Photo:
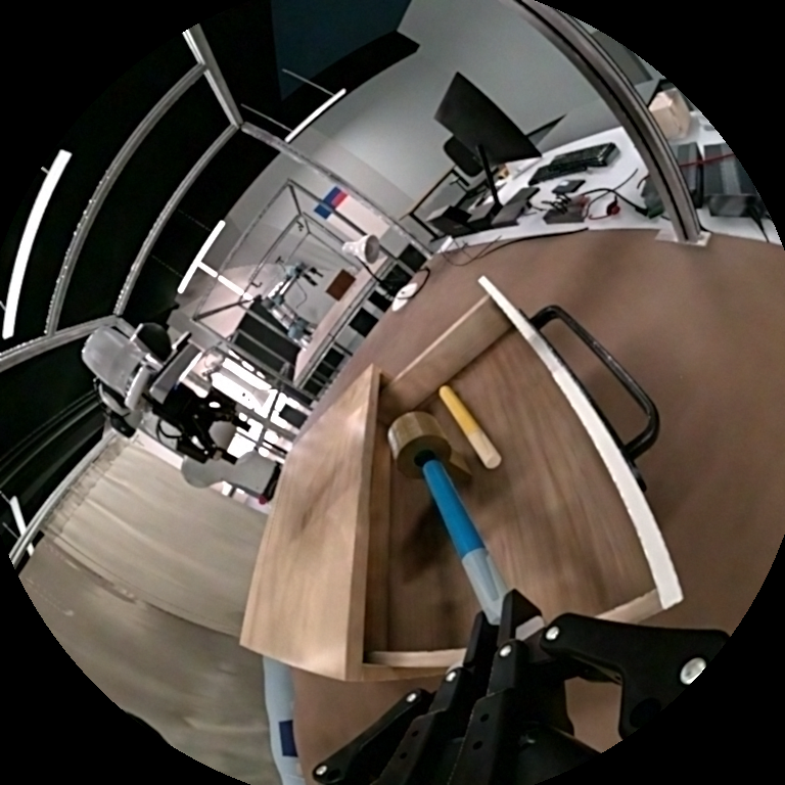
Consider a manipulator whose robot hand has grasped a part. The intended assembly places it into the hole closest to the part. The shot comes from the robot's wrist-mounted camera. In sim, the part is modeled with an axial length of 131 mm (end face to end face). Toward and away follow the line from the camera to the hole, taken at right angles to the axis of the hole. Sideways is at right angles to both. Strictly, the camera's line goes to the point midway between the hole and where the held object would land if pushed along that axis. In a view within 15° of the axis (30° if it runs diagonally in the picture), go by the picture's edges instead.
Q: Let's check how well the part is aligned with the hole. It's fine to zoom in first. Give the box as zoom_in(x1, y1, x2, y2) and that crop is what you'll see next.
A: zoom_in(380, 440, 490, 550)
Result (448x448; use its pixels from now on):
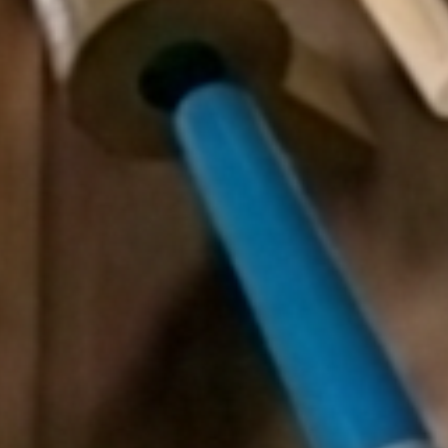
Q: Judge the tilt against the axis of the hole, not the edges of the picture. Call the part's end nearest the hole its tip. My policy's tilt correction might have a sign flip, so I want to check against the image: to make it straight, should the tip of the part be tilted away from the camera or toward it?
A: The tip should be tilted toward the camera.
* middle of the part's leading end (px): [209, 109]
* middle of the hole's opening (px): [181, 76]
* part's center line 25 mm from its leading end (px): [247, 187]
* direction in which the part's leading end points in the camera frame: [-0.15, -0.33, 0.93]
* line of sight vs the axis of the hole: 43°
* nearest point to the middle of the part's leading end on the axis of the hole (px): [197, 113]
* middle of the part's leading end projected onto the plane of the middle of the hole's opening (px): [193, 72]
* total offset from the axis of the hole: 2.4 mm
